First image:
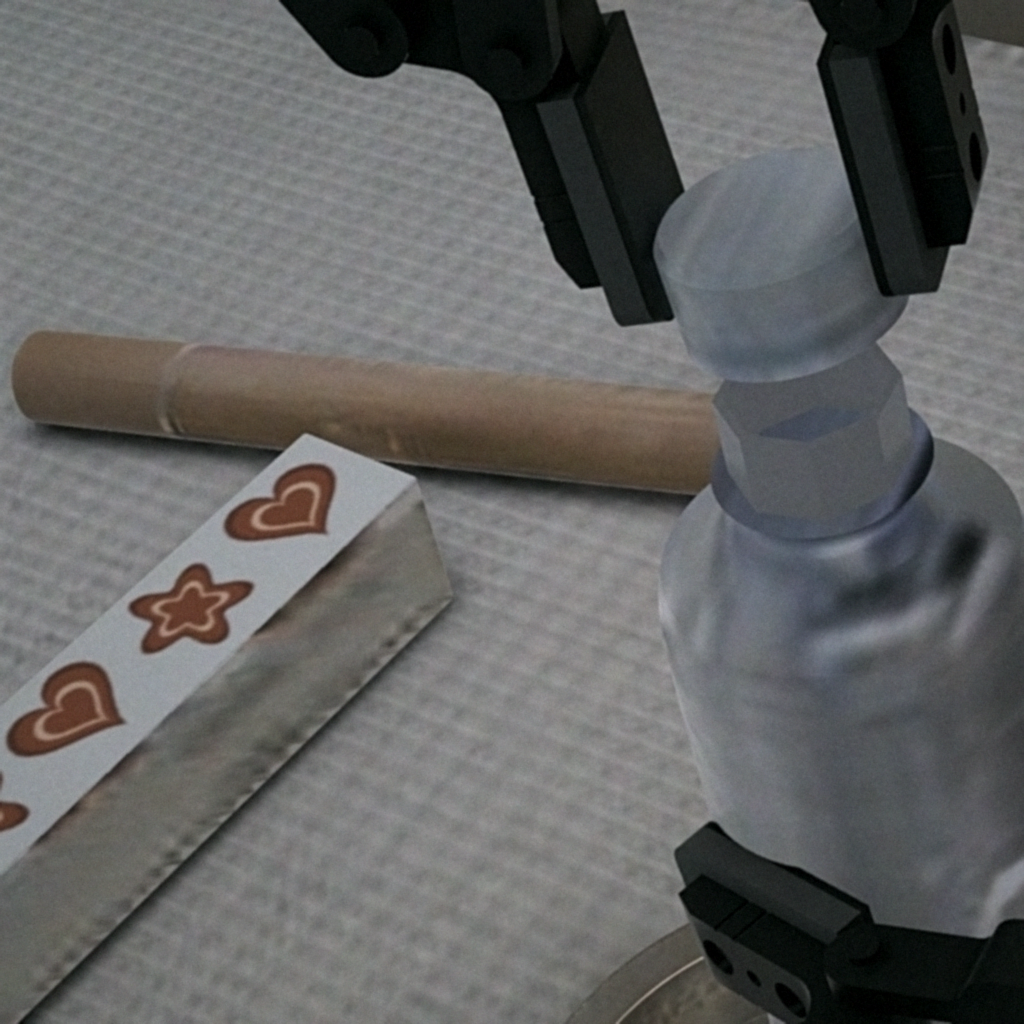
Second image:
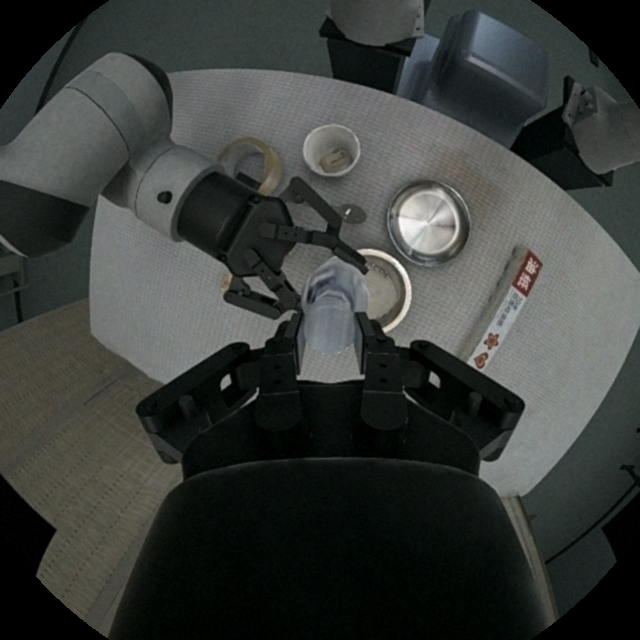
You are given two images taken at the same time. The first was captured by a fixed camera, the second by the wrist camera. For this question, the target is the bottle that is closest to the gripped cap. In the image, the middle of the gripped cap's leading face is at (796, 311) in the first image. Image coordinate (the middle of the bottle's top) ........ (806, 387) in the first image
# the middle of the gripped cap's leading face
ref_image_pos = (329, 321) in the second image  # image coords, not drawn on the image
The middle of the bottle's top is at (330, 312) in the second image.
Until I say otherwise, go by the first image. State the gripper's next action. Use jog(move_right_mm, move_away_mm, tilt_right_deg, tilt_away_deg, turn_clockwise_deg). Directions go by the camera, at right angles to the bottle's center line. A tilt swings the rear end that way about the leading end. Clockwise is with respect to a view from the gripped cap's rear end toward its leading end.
jog(-0.7, -2.5, 5, -5, 0)
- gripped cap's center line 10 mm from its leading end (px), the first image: (777, 250)
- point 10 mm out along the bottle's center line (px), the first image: (794, 330)
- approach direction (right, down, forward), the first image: [0.22, 0.74, 0.64]
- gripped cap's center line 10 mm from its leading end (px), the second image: (329, 327)
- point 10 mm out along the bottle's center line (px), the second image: (329, 316)
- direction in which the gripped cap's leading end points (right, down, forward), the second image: [0.02, -0.36, 0.93]
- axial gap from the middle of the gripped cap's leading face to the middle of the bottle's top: 11 mm
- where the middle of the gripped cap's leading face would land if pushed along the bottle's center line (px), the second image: (330, 316)
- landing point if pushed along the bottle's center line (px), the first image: (809, 375)
